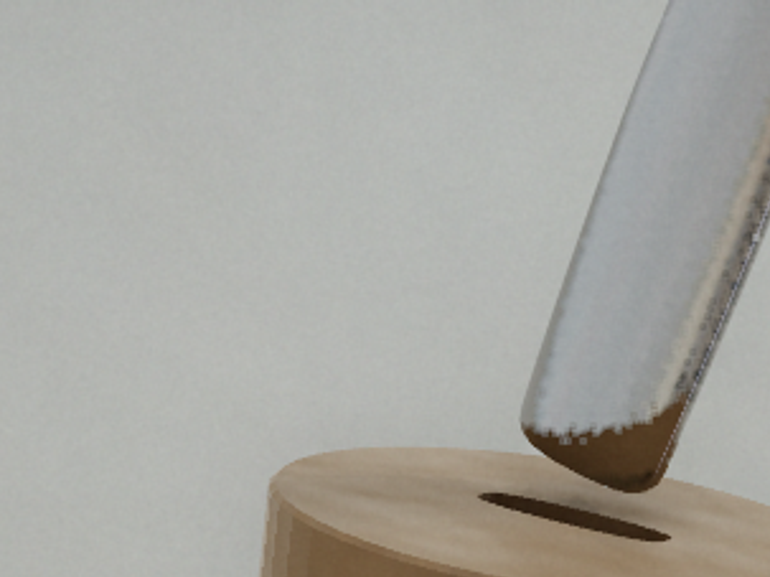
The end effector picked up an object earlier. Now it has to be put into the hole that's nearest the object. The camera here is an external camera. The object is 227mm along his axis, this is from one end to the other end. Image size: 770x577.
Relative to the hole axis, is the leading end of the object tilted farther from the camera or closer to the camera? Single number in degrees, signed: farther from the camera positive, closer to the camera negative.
7
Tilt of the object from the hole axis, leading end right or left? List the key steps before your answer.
Leading end at (581,468)
30 mm back along its center line: (677,213)
If it were straight, that would be at (623,194)
The difference has a component of 55.9 px right
At about 9.39 px/mm, that's 55.9 / 9.39 = 6.0 mm
Its tail end leans asin(6.0 / 30) = 12° that way, so its leading end points left
So: Left
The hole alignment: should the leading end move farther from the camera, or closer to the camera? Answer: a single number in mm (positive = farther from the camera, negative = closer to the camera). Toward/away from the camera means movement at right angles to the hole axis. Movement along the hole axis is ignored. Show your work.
Leading end at (581,468), hole at (573,516)
Gap along the axis ≈ 3.5 mm
Pushed straight in, it lands at (577,498)
Its miss has a component of 18.3 px farther from the camera
Scale that way ≈ 1.9 px/mm
Offset = 18.3 / 1.9 = 9.6 mm
So: -9.6
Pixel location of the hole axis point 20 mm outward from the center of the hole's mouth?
(601,331)
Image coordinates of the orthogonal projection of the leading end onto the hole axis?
(578,485)
